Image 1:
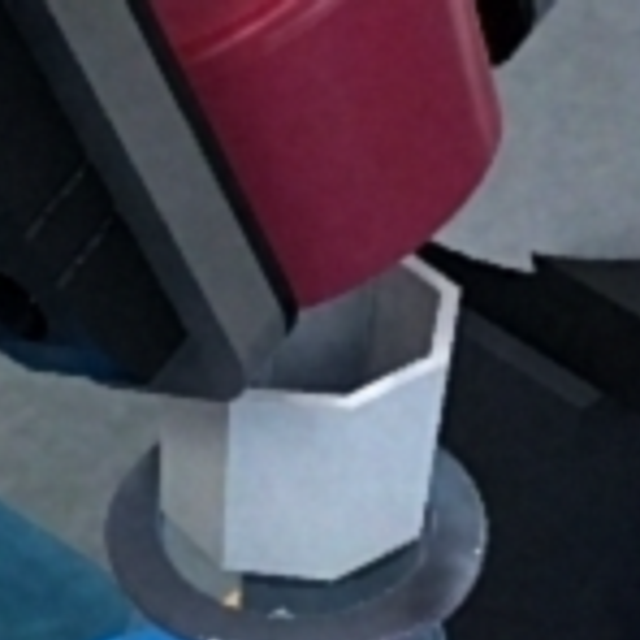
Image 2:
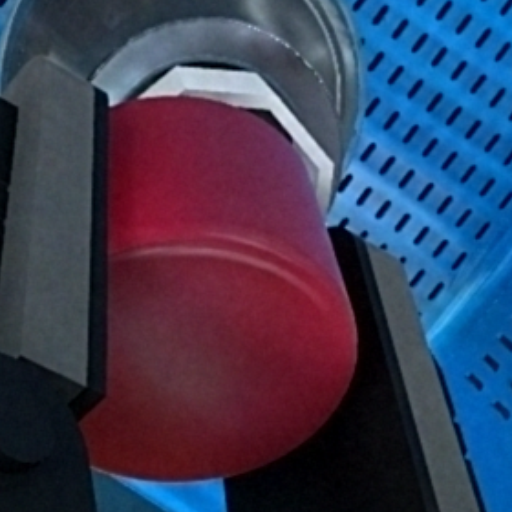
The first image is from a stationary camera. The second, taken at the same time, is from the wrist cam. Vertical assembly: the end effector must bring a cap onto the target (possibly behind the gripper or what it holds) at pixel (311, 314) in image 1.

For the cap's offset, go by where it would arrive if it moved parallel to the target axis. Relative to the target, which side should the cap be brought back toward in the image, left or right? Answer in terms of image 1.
Right
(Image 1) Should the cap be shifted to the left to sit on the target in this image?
No
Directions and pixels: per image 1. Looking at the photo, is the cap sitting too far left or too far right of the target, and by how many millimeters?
Too far left, 1 mm
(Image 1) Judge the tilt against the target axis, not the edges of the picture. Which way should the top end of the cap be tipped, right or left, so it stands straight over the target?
It should be tipped right.
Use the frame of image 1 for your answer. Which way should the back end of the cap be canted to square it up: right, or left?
It should be canted right.
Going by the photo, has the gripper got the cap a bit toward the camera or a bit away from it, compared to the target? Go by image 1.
A bit away from the camera, 6 mm.
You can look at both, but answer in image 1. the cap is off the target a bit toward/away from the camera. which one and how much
away, 6 mm
